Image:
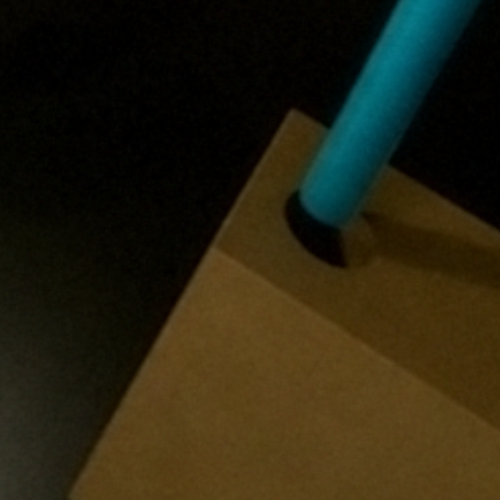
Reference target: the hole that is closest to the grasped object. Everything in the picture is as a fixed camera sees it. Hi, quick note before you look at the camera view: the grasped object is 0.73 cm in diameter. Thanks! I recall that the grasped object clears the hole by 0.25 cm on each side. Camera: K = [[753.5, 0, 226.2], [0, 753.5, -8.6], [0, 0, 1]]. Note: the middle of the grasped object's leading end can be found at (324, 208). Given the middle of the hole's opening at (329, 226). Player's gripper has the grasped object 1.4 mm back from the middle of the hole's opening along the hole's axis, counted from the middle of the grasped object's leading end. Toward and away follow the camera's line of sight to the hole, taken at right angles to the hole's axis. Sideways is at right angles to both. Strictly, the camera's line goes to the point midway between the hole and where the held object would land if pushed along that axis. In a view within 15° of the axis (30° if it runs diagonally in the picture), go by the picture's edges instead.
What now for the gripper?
Tilt the grasped object's back end 3° right and 3° toward the camera, pivoting on its leading end. Then push it straight in.
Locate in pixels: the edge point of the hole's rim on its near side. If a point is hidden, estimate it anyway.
(311, 254)
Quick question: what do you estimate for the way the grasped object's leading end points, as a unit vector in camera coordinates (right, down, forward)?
[-0.35, 0.85, 0.39]
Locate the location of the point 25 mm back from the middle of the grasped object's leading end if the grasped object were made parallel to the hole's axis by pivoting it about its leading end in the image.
(426, 52)
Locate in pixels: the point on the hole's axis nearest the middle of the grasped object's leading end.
(334, 219)
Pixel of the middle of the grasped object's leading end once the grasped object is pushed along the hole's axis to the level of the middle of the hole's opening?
(319, 216)
